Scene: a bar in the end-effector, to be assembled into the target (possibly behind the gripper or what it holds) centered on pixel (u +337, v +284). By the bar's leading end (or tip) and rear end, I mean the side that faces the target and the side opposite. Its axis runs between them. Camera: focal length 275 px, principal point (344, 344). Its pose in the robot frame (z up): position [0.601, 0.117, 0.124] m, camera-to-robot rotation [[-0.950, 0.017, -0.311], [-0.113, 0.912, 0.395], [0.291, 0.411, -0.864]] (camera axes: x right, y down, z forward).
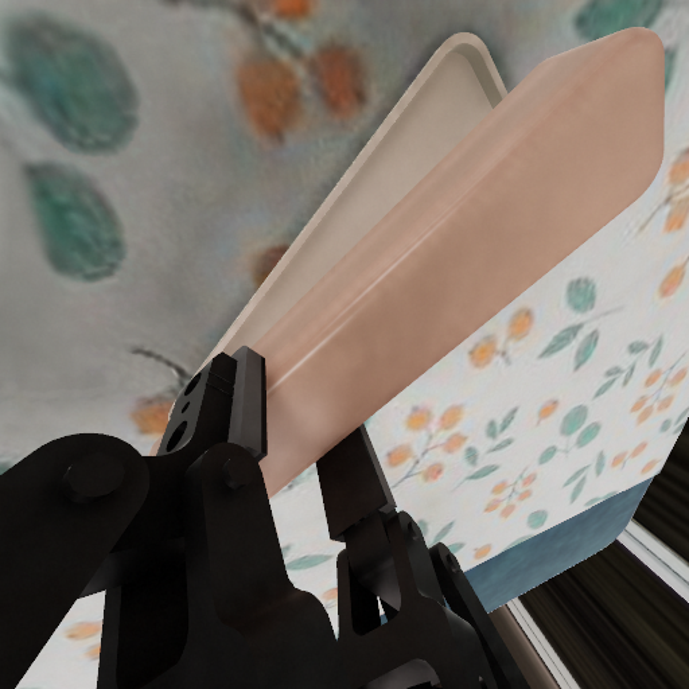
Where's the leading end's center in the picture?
(351, 326)

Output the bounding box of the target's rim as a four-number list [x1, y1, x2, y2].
[165, 24, 519, 456]

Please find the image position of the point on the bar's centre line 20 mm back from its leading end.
(369, 355)

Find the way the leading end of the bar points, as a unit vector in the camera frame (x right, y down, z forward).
[-0.26, -0.52, 0.81]

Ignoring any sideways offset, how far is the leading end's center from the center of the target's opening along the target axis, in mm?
24.4 mm

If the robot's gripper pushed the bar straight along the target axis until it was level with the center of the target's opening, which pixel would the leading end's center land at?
(334, 306)

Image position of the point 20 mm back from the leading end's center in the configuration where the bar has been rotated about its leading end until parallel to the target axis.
(371, 348)

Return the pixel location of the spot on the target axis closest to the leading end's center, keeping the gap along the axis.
(355, 300)

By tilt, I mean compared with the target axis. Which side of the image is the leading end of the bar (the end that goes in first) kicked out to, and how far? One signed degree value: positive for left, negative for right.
-2°

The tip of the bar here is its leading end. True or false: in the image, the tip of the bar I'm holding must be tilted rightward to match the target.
False

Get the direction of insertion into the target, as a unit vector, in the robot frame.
[0.00, 0.00, -1.00]

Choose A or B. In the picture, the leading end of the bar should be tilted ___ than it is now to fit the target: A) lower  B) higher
A

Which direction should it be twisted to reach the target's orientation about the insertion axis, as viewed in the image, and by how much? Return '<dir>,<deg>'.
counterclockwise,6

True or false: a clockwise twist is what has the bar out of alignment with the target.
True

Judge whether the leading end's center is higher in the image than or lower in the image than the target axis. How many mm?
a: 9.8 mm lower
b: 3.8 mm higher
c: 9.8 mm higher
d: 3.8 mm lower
a

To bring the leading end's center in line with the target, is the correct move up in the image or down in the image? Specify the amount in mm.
up, 9.8 mm

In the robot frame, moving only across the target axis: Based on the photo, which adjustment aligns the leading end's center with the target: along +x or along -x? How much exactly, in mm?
-x, 0.3 mm

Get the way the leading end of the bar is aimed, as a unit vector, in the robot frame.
[-0.02, -0.12, -0.99]
